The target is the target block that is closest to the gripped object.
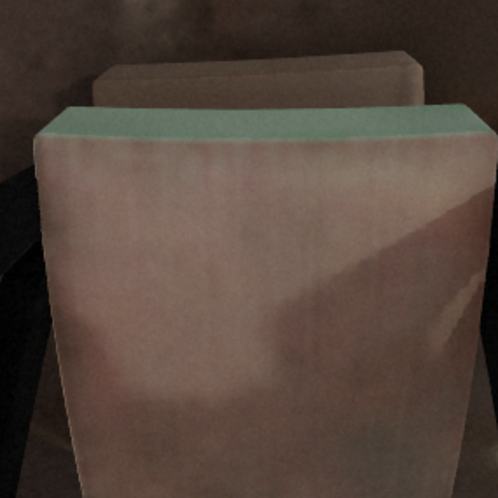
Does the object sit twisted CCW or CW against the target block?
It sits twisted 3° CW.
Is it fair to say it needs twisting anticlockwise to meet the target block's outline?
Yes
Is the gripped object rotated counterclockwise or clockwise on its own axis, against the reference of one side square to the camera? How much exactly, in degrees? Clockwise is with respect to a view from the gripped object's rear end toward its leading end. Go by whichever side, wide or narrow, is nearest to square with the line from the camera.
counterclockwise, 1 degree
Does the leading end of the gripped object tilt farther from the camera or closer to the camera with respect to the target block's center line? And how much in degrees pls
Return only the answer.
closer, 1 degree
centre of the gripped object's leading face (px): [267, 321]
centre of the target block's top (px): [266, 257]
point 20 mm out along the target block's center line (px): [265, 301]
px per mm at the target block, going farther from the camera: 4.0
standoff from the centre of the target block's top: 26 mm
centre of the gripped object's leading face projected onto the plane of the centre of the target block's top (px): [268, 260]
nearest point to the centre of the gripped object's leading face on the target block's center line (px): [264, 318]
